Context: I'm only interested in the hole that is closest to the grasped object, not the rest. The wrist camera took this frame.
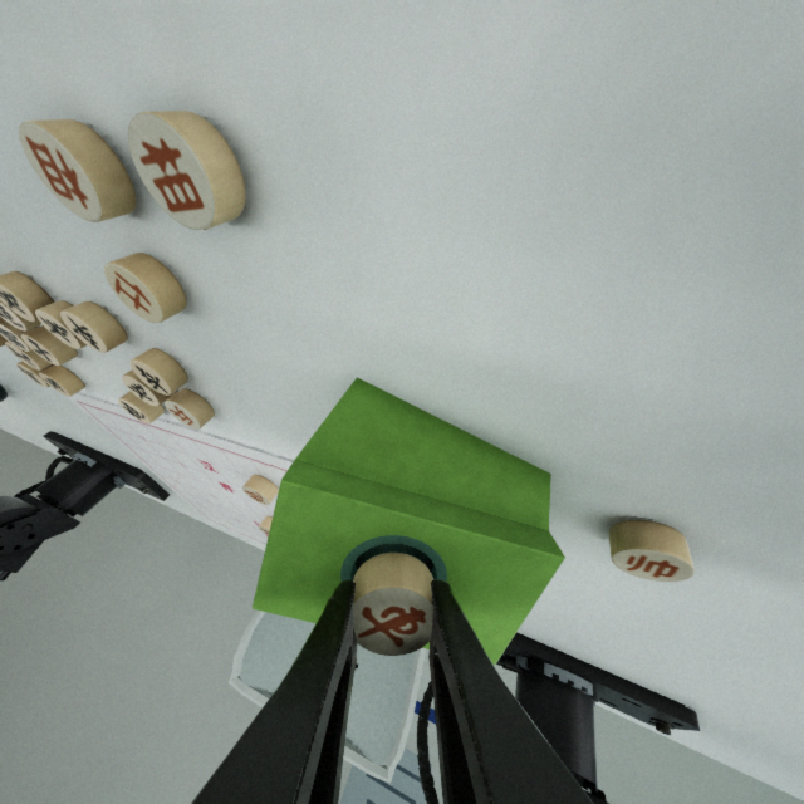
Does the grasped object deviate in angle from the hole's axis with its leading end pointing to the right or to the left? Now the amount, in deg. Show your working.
Leading end at (393, 583)
10 mm back along its center line: (392, 615)
If it were straight, that would be at (392, 616)
The difference has a component of 0.4 px to the right
At about 3.64 px/mm, that's 0.4 / 3.64 = 0.1 mm
Its back end leans asin(0.1 / 10) = 1° that way, so its leading end points to the left
Final answer: 1° left
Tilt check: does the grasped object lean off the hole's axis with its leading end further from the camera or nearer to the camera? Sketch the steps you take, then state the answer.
If it were straight, the grasped object would be seen about 50° from end-on
It's seen about 48° from end-on
Its back end leans 50 - 48 = 2° nearer to the camera, so its leading end points further from the camera
Final answer: further
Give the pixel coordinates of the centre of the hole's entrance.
(393, 577)
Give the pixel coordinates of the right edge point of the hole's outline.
(437, 579)
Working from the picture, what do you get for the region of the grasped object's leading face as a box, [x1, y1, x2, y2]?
[353, 550, 433, 614]
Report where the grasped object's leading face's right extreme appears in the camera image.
(433, 584)
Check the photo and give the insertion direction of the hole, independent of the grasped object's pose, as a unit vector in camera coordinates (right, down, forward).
[0.01, -0.33, 0.94]
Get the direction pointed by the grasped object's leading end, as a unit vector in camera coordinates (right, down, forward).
[-0.01, -0.29, 0.96]
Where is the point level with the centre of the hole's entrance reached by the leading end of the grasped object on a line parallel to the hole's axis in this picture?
(393, 575)
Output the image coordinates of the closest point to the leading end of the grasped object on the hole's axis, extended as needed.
(393, 585)
